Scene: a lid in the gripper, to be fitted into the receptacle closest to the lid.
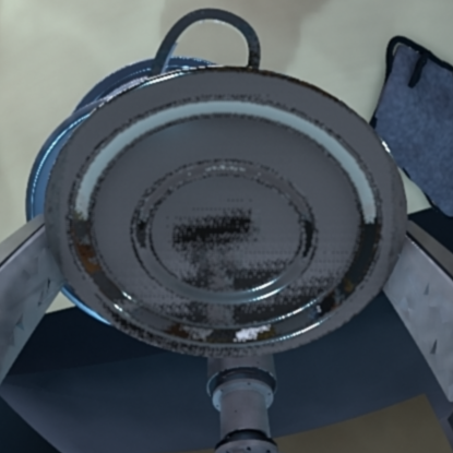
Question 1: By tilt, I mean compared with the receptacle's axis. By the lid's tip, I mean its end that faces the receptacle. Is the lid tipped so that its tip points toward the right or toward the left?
Its tip points toward the left.
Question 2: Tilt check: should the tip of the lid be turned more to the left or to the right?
right
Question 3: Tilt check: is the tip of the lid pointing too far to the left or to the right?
left
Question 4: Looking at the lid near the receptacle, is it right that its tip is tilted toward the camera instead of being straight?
Yes
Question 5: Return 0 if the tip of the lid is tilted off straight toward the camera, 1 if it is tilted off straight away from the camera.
0
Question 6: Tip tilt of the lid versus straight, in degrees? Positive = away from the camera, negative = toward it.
-13°
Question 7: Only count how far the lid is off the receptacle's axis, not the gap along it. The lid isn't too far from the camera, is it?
No, it isn't.
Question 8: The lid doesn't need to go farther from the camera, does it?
Yes, it does.
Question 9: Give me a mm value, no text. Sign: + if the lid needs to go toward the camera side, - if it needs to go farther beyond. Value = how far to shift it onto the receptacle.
-9.8
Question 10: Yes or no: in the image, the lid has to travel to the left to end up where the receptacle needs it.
Yes
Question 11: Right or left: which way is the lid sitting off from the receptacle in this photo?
right
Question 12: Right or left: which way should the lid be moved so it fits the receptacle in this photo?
left
